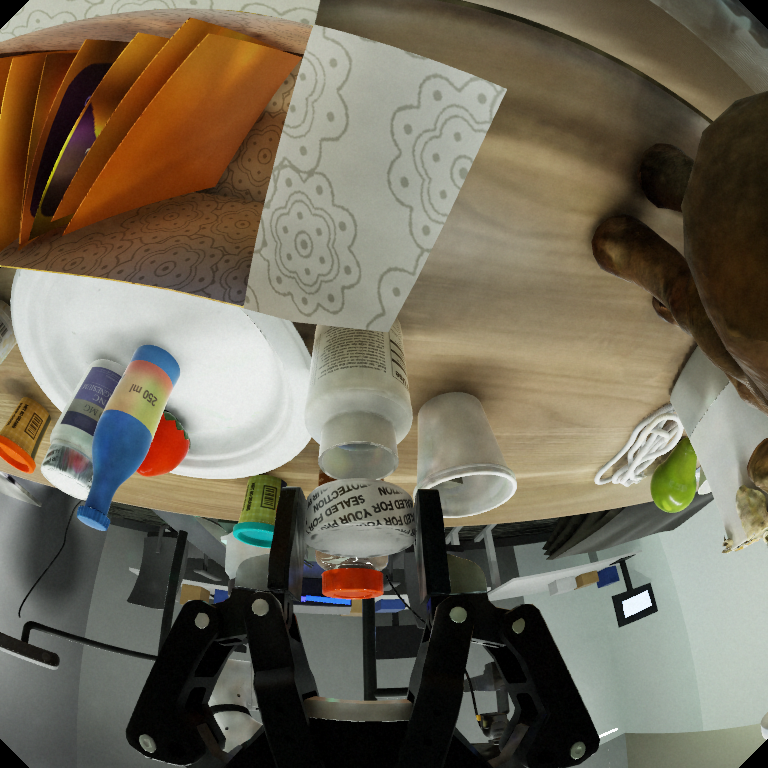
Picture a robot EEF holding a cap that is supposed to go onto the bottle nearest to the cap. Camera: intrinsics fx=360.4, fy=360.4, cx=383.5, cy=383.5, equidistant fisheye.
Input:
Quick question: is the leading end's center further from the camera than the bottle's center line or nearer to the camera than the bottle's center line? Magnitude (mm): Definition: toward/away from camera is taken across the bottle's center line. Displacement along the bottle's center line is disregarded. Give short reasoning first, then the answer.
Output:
Leading end at [359, 501], bottle at [358, 464]
Gap along the axis ≈ 14.8 mm
Pushed straight on, it lands at [359, 467]
Its miss has a component of 2.8 px further from the camera
Scale that way ≈ 1.31 px/mm
Offset = 2.8 / 1.31 = 2.1 mm
Final answer: Further, 2.1 mm
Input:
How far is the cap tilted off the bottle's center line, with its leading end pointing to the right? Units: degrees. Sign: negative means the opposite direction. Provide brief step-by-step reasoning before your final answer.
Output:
Leading end at [359, 501]
10 mm back along its center line: [359, 526]
If it were straight, that would be at [360, 526]
The difference has a component of 0.3 px to the left
At about 2.82 px/mm, that's 0.3 / 2.82 = 0.1 mm
Its rear end leans asin(0.1 / 10) = 1° that way, so its leading end points to the right
Final answer: 1
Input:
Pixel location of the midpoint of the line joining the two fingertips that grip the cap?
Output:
[360, 496]
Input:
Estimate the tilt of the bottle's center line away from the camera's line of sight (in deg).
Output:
59°
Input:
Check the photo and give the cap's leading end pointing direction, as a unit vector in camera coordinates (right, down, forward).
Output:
[-0.04, -0.72, 0.70]
